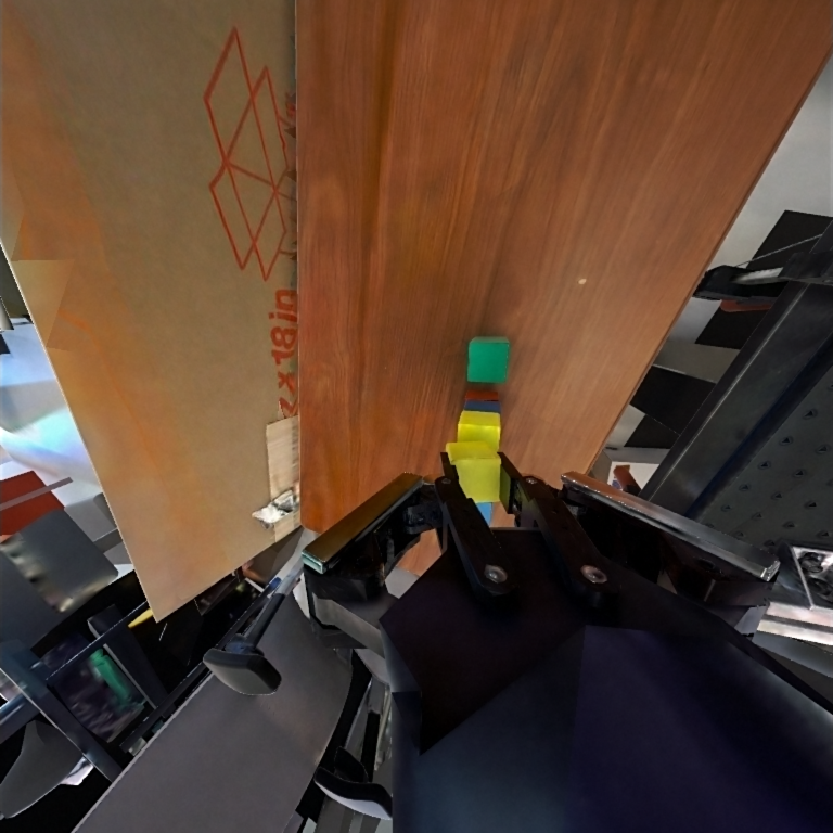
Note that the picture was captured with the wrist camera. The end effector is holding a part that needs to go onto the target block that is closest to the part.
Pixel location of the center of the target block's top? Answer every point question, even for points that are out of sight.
(475, 463)

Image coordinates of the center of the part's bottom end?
(467, 460)

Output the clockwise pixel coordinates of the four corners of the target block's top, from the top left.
(457, 423), (501, 427), (492, 500), (454, 494)

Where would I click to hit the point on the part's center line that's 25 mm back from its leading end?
(475, 477)

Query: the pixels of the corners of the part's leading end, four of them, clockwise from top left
(445, 442), (488, 440), (488, 478), (447, 480)

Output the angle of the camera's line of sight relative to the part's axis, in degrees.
25 degrees

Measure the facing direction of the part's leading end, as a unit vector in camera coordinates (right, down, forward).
[0.01, -0.22, 0.97]

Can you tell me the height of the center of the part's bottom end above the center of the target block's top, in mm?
8 mm

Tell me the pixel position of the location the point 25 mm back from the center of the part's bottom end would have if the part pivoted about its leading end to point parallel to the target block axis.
(463, 482)

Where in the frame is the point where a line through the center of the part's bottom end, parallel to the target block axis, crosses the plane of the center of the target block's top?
(468, 455)

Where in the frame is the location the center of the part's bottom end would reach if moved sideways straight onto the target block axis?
(475, 469)

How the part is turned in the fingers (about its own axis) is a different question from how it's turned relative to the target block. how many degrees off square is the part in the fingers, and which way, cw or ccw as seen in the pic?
3° ccw

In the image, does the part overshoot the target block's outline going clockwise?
No.

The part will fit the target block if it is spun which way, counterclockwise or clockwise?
clockwise

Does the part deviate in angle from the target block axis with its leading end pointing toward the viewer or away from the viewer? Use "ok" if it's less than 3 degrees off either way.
Away

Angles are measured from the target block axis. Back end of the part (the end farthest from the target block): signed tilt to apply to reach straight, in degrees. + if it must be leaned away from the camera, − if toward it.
10°

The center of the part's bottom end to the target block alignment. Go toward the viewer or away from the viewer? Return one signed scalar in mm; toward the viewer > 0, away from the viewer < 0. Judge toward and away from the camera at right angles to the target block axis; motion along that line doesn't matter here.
-6

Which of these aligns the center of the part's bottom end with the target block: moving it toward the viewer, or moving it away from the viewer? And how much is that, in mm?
Away, 6 mm

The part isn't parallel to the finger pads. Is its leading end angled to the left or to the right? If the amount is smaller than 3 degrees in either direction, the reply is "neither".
neither

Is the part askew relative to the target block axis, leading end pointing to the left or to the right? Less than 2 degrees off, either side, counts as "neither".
Left

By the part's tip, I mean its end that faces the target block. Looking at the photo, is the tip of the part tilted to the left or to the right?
To the left.

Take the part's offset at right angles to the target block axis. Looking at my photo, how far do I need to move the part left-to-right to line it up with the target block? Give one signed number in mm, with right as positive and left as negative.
+6 mm
